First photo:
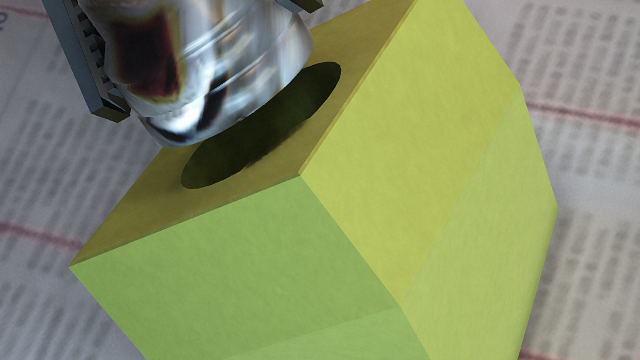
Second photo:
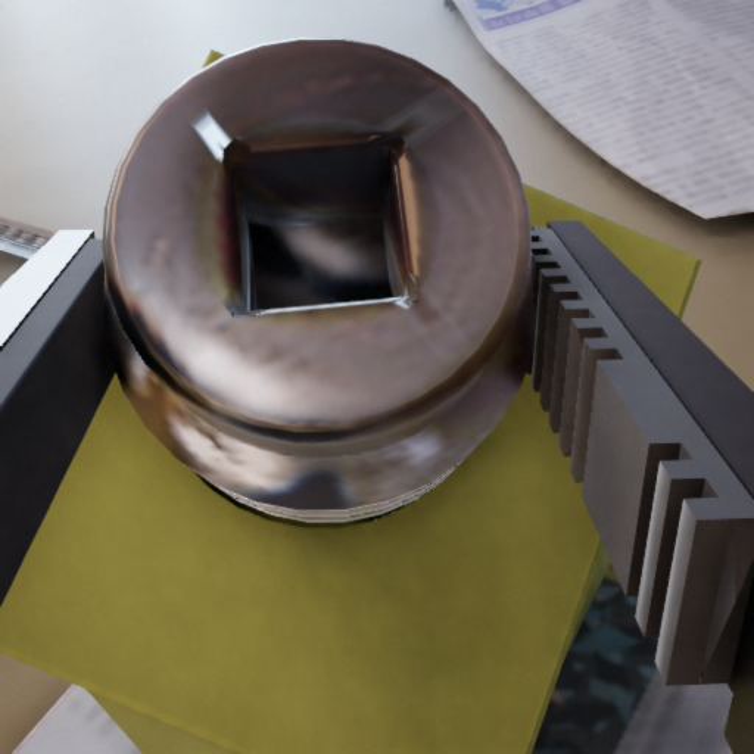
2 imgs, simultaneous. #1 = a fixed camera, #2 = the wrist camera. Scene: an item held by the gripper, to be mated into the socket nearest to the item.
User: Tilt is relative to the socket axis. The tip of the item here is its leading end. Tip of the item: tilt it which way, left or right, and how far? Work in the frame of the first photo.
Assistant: 3° to the right

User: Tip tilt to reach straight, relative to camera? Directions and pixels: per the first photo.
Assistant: 3° toward the camera.

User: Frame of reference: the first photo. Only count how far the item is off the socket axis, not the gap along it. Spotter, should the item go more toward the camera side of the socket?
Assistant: Yes
